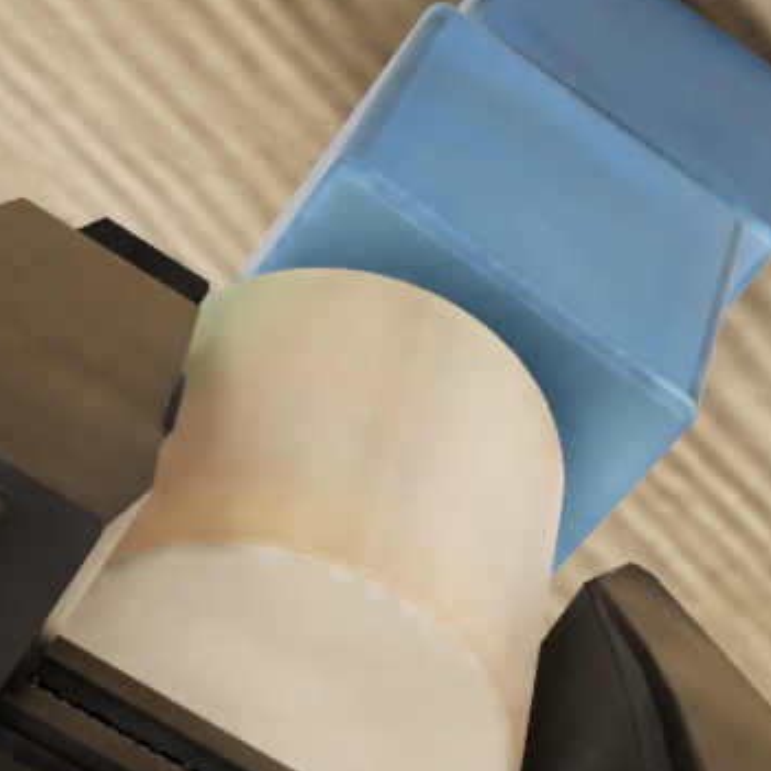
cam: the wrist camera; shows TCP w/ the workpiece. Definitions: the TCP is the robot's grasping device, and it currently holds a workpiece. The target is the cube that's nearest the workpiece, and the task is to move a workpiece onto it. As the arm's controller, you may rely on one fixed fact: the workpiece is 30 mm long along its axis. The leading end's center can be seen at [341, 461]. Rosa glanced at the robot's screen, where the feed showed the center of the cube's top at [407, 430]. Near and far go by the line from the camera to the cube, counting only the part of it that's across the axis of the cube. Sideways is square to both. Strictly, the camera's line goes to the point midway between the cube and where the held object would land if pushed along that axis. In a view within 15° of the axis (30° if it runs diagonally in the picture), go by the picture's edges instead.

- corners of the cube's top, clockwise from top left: [340, 150], [707, 416], [465, 676], [126, 442]
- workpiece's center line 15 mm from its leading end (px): [301, 598]
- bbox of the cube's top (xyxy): [126, 150, 707, 676]
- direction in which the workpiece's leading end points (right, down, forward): [0.13, -0.57, 0.81]
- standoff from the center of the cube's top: 9.1 mm
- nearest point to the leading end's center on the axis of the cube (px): [375, 500]
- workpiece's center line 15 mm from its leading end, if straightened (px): [278, 591]
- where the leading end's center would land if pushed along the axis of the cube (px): [375, 392]

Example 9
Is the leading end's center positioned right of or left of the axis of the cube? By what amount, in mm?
3.0 mm left

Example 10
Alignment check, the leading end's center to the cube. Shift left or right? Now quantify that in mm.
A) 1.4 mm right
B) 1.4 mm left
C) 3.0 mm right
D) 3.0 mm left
C

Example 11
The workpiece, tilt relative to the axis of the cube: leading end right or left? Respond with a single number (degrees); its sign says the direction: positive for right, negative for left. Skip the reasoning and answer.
-5

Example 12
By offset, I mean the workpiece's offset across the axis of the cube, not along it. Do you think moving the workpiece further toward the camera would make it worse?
Yes

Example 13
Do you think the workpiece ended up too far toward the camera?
Yes
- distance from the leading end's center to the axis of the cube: 3.4 mm
